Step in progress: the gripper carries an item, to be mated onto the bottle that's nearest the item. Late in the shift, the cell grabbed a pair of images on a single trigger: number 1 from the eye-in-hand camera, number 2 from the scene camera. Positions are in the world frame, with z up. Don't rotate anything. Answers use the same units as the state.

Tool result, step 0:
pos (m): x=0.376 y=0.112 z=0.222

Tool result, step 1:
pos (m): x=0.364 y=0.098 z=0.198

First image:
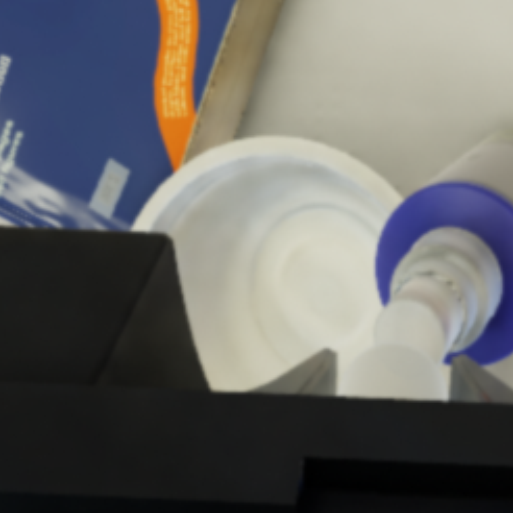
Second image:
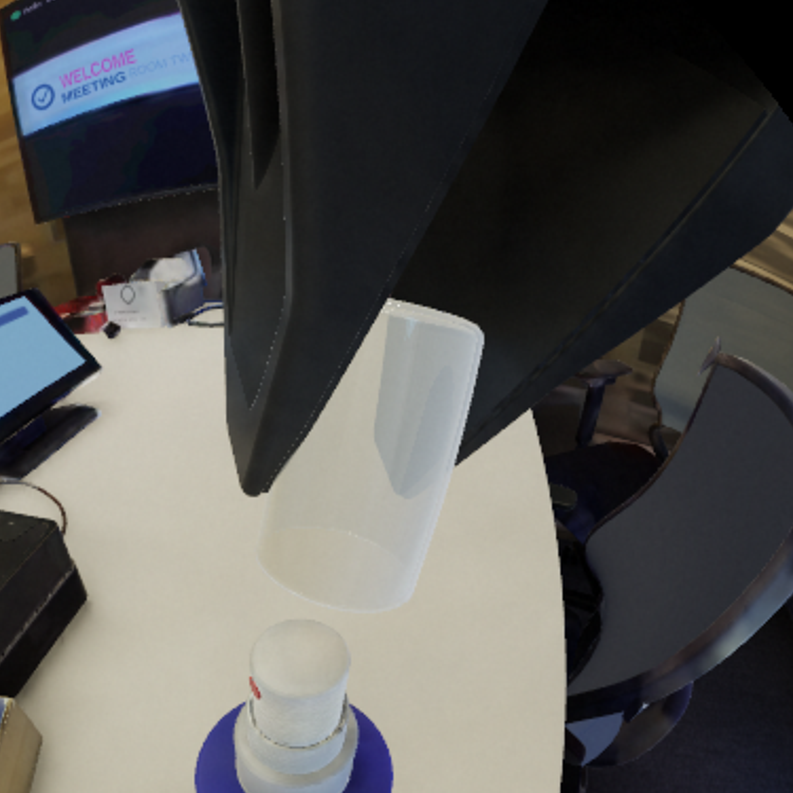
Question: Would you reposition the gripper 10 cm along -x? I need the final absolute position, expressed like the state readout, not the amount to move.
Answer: x=0.264 y=0.098 z=0.198
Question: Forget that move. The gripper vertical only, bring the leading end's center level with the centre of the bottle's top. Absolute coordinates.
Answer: x=0.364 y=0.098 z=0.175
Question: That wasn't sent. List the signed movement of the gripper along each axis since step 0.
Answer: x=-0.012 y=-0.014 z=-0.024
